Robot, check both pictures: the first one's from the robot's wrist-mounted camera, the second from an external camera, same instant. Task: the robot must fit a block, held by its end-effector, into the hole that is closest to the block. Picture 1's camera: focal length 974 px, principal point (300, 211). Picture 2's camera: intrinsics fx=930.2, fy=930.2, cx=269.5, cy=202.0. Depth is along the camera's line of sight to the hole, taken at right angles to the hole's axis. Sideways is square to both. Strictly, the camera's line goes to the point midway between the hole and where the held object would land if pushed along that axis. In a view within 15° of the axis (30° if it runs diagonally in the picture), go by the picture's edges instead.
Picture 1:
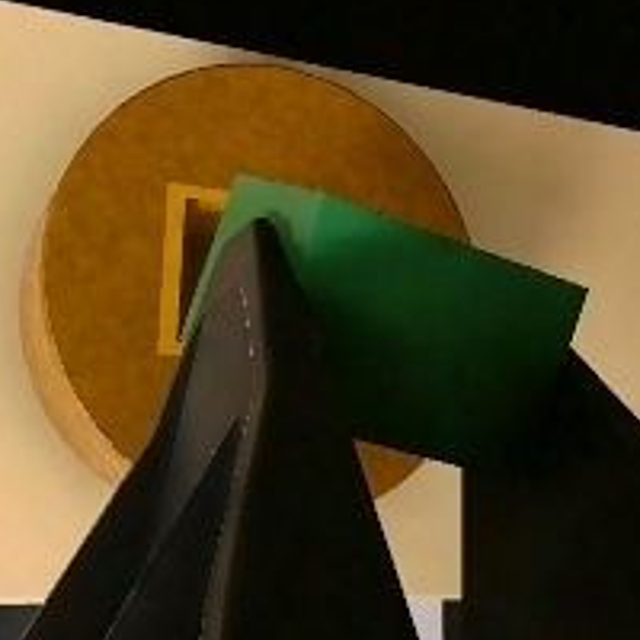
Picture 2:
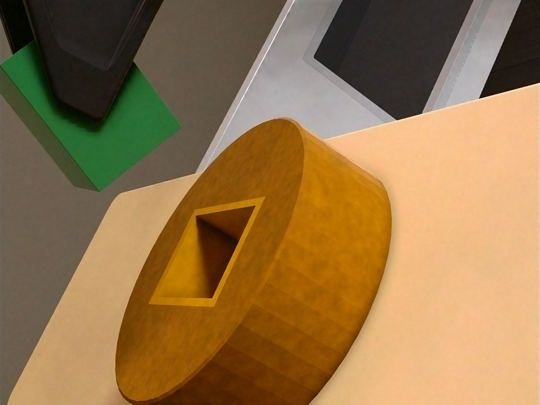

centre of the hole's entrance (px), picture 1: (280, 279)
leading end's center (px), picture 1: (320, 291)
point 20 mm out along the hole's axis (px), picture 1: (323, 255)
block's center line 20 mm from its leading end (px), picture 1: (372, 317)
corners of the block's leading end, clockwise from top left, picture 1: (236, 172), (449, 248), (397, 400), (179, 338)
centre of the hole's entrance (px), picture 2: (203, 253)
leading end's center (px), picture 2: (124, 158)
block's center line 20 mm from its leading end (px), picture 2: (77, 96)
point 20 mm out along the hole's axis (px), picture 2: (143, 218)
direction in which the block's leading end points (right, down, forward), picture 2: [0.57, 0.78, 0.26]
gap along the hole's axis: 33.7 mm
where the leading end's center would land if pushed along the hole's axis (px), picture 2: (227, 221)
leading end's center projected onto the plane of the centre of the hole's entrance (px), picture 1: (247, 327)
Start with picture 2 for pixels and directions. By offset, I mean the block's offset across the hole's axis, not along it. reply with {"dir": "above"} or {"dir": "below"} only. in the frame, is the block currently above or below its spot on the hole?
{"dir": "above"}
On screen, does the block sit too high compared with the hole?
Yes
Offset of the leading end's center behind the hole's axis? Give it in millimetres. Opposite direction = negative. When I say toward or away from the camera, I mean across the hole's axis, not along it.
-3.6
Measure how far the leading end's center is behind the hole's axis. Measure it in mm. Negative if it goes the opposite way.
-3.6
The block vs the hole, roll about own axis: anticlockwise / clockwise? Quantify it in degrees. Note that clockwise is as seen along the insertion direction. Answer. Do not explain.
11° clockwise
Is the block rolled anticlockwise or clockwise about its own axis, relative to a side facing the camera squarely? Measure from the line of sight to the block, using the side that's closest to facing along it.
anticlockwise
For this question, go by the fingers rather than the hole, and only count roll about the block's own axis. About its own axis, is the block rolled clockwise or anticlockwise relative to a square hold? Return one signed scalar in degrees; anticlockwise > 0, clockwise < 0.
-1
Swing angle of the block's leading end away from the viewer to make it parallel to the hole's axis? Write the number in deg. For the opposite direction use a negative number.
5
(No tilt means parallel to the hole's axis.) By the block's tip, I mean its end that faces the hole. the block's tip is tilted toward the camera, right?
yes
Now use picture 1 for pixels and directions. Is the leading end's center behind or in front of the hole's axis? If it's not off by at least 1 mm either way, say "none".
in front
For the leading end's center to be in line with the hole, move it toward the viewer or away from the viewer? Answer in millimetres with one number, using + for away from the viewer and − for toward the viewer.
10.6
